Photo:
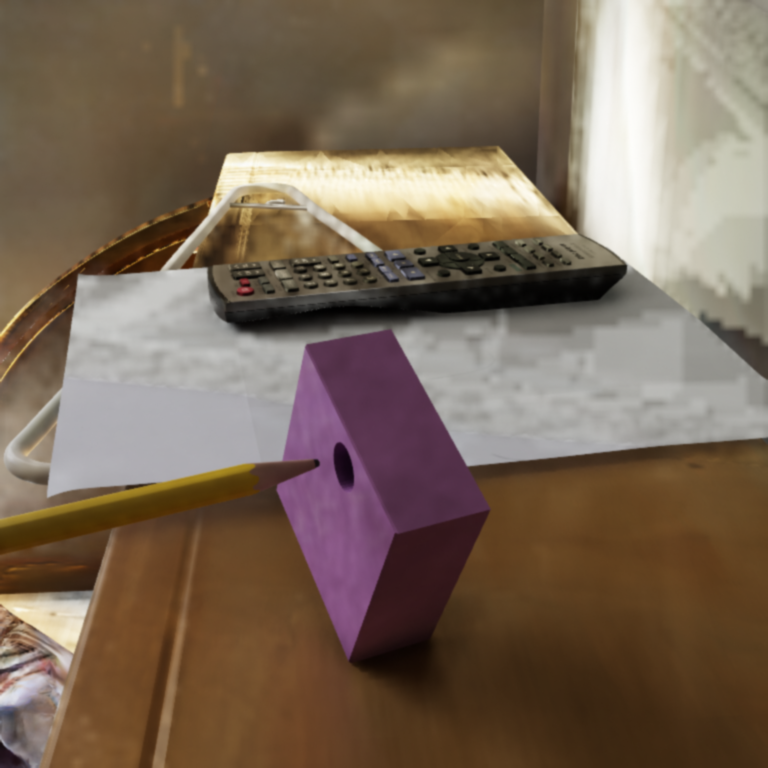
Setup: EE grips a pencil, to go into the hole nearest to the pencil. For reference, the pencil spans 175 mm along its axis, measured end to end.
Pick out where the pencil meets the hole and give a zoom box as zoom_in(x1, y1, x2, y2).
zoom_in(210, 360, 380, 530)
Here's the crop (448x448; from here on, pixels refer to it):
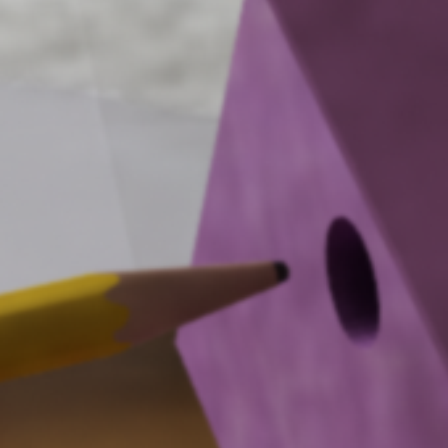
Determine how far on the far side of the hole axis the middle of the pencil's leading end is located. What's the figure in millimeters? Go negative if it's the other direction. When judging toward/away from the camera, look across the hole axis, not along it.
-0.5
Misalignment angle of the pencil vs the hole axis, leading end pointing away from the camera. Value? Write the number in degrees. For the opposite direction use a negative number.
-1
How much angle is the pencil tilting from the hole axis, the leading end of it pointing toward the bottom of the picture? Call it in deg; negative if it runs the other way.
0
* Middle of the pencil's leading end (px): (289, 270)
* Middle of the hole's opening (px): (352, 283)
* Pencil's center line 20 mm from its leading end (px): (72, 321)
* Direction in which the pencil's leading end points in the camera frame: [0.91, -0.19, 0.37]
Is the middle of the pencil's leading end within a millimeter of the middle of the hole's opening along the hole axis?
No
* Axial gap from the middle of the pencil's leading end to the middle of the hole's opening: 5.6 mm
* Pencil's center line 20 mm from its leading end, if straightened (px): (73, 319)
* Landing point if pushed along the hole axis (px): (347, 256)
